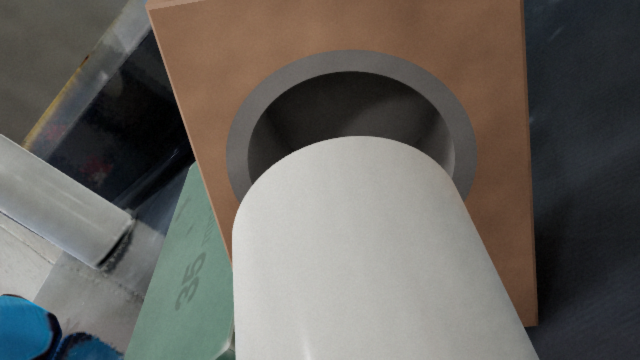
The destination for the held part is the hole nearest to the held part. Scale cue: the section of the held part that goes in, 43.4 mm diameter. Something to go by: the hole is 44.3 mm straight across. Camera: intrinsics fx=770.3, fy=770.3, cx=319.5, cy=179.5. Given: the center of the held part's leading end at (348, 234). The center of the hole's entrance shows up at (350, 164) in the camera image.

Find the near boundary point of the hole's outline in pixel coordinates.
(350, 71)

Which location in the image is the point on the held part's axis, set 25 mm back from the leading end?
(371, 328)

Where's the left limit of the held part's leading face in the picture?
(232, 244)

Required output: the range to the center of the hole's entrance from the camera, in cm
16.5 cm

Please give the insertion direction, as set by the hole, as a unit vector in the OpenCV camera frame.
[0.03, -0.56, 0.83]

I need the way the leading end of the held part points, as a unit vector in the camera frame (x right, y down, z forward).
[-0.12, -0.54, 0.84]

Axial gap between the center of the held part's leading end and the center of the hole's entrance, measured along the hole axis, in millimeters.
25.2 mm

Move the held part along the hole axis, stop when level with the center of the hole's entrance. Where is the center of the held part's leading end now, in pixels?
(348, 162)

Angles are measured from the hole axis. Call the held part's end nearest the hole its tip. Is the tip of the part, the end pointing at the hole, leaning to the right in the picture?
No

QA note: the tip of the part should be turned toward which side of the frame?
Right

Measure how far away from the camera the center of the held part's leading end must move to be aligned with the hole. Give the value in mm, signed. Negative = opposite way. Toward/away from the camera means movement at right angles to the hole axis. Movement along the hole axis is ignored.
0.7

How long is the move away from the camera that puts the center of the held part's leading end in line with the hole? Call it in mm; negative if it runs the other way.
0.7

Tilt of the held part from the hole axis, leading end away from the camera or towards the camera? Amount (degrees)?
Away, 1.3°
